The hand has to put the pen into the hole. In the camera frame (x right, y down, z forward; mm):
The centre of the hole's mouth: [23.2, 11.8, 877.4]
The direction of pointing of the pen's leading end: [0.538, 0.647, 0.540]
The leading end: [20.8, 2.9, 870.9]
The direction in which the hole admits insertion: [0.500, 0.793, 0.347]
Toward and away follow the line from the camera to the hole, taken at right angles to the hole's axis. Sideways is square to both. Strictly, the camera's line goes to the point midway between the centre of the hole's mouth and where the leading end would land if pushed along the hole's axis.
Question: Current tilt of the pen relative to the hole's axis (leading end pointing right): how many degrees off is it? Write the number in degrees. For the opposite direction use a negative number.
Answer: 6

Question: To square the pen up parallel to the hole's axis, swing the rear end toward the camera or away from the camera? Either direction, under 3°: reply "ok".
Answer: away

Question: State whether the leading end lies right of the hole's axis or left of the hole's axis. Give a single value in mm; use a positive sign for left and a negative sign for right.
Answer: -2.8

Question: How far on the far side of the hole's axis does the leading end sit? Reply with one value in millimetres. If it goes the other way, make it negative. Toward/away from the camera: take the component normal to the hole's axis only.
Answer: -3.0
